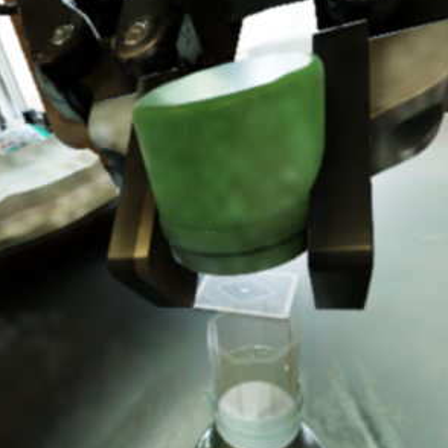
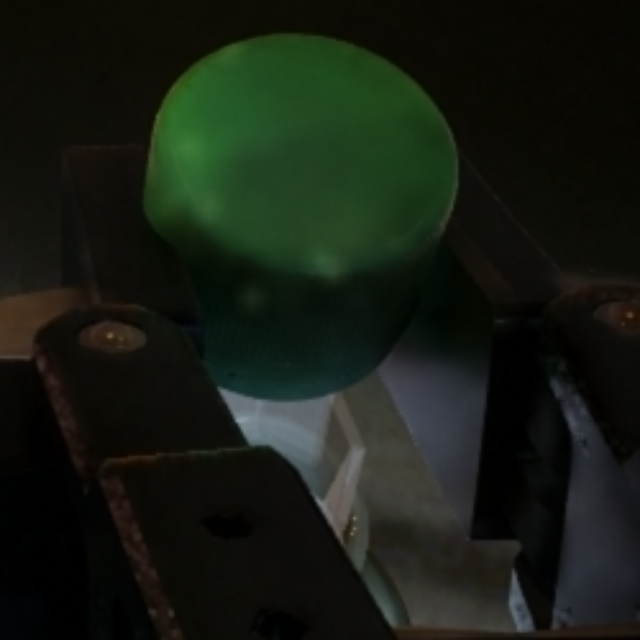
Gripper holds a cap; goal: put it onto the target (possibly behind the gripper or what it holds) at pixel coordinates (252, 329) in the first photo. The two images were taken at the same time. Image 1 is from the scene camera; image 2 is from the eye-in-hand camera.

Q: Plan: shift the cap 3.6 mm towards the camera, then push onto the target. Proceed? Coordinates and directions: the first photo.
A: No. That move goes the wrong way. Tilt the cap's upper end 4° right, pivoting on its lower end. Move the cap 3.6 mm away from the camera. Then push it straight on.

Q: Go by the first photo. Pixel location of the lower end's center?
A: (243, 232)

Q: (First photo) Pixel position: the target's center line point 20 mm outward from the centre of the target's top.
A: (247, 251)

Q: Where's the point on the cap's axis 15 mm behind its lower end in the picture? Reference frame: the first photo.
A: (229, 140)

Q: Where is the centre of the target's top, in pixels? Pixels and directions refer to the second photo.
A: (262, 438)

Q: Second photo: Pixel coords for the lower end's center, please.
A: (269, 283)

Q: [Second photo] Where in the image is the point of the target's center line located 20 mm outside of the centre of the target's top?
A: (274, 348)

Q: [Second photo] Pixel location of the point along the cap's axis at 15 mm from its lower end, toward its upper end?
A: (292, 195)

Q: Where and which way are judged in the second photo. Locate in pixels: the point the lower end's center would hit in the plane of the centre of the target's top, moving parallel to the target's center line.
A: (254, 407)

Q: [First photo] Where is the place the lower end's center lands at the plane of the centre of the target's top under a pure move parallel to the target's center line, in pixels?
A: (251, 341)

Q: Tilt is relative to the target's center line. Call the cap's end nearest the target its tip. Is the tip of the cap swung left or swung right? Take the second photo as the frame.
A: It's swung left.

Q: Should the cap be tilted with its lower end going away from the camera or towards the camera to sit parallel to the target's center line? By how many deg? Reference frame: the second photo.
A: 1° away

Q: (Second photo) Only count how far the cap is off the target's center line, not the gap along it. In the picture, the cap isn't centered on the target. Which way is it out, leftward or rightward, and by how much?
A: Leftward, 1.2 mm

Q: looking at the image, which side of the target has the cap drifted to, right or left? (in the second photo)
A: left
